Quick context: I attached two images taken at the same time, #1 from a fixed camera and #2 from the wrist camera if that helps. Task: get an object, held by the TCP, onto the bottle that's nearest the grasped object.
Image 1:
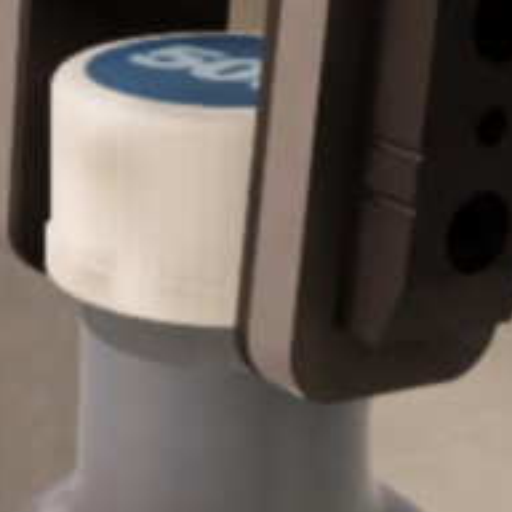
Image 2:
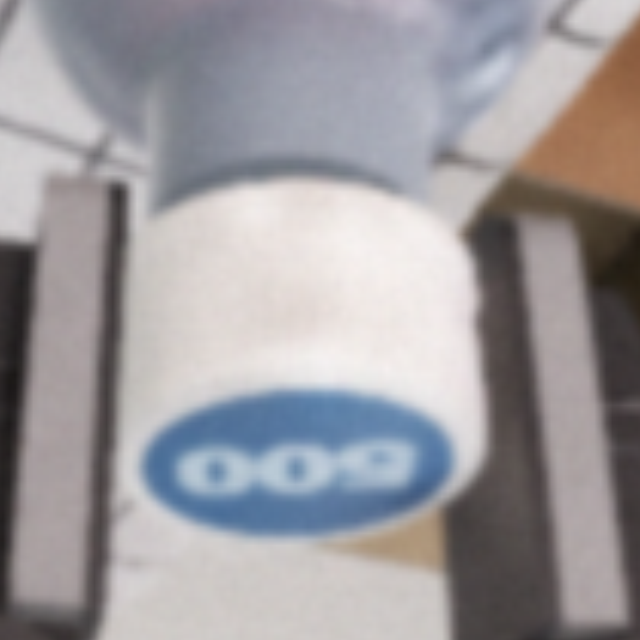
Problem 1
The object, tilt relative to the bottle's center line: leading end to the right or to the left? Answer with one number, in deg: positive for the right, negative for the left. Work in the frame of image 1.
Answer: -1
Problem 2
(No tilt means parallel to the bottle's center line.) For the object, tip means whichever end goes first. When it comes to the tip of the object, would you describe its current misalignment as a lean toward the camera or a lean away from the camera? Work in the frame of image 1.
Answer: Toward
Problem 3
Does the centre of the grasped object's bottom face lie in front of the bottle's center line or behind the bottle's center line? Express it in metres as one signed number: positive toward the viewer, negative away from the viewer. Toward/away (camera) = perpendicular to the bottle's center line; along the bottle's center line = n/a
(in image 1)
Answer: -0.0004
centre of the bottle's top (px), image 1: (225, 306)
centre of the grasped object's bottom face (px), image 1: (228, 265)
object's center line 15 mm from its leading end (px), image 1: (232, 93)
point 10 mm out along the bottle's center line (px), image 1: (226, 197)
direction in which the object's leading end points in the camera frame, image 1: [0.00, 0.95, 0.32]
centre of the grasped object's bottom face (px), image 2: (289, 291)
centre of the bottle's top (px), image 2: (289, 254)
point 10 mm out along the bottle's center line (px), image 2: (288, 348)
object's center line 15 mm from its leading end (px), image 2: (297, 446)
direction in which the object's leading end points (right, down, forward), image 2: [-0.03, -0.71, 0.70]
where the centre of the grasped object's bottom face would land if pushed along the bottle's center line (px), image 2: (289, 257)
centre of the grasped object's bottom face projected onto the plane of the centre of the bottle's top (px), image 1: (228, 305)
